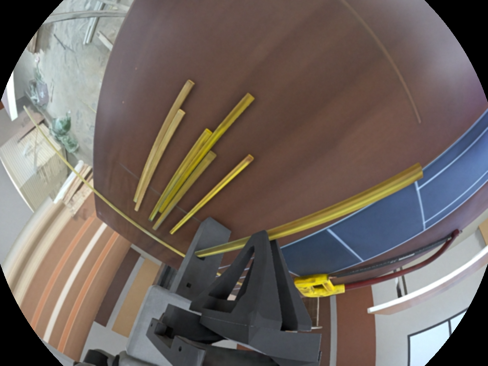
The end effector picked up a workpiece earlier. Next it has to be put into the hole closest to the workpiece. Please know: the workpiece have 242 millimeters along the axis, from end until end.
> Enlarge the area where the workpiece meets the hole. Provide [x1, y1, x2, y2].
[140, 200, 240, 300]
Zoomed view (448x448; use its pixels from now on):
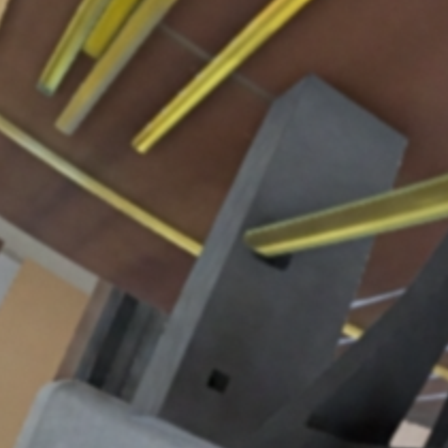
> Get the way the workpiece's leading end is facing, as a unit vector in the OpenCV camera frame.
[-0.65, 0.42, 0.63]
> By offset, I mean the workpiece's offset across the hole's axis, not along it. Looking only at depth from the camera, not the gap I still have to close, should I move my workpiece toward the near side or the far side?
Toward the far side.
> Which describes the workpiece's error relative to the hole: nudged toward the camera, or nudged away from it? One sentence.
It's nudged toward the camera.
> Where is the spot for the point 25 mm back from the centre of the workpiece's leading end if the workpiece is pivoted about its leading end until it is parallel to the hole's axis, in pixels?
(297, 224)
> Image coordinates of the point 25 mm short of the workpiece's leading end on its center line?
(299, 234)
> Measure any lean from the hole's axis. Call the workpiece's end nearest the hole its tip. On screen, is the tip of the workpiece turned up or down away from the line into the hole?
up
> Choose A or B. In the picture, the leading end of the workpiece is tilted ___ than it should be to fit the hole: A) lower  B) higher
B
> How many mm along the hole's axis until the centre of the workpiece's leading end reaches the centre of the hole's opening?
1.6 mm
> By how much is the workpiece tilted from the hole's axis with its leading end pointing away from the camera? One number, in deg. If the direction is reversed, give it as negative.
2
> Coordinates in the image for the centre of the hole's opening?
(271, 253)
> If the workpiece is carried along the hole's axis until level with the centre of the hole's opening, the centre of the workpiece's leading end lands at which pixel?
(256, 244)
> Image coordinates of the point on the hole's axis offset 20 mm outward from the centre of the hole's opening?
(302, 239)
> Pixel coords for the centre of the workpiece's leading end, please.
(258, 243)
